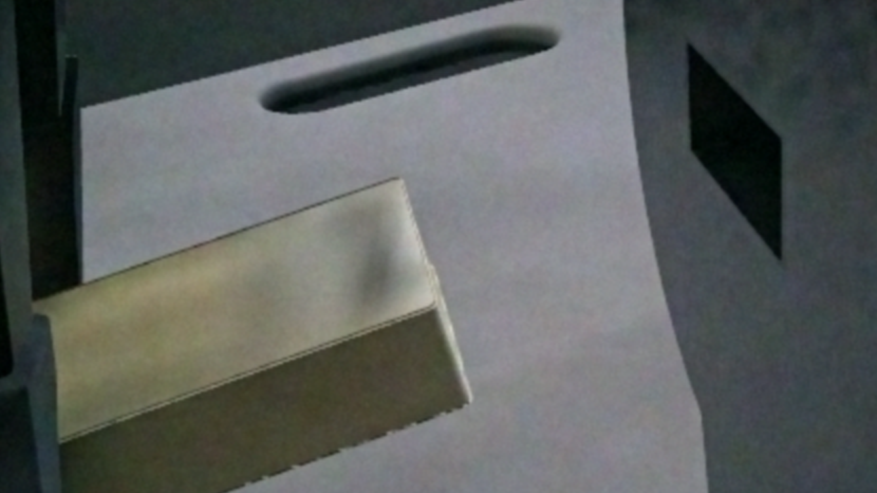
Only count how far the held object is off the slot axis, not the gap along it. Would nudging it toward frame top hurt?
No
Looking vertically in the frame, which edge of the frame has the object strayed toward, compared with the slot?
The bottom edge
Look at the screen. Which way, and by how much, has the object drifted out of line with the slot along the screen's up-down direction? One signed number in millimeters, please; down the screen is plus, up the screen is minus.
+7.6 mm
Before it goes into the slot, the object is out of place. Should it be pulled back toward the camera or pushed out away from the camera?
Pushed out
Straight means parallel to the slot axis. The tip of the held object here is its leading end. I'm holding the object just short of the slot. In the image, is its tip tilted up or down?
Up
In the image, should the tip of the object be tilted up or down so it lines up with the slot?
down
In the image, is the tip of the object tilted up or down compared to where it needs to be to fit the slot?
up
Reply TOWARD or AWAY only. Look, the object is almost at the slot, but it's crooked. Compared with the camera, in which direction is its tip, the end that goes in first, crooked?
TOWARD
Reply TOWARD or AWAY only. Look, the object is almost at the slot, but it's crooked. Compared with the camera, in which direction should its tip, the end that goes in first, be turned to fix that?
AWAY
